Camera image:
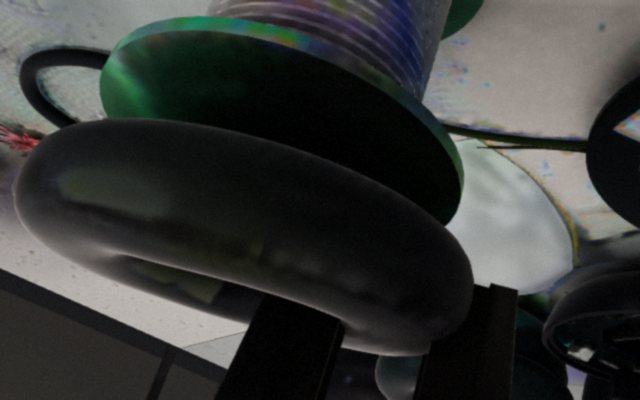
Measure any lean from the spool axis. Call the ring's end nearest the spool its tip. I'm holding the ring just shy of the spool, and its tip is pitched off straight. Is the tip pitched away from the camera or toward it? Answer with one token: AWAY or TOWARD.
TOWARD
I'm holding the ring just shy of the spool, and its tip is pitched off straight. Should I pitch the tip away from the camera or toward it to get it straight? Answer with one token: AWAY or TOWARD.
AWAY
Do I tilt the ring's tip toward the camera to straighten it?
No.
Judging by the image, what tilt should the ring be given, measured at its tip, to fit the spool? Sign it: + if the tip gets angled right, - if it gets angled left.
4°
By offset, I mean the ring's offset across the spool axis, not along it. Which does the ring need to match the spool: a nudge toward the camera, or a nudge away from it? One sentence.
It needs a nudge toward the camera.
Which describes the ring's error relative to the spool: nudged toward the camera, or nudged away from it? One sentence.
It's nudged away from the camera.
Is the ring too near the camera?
No
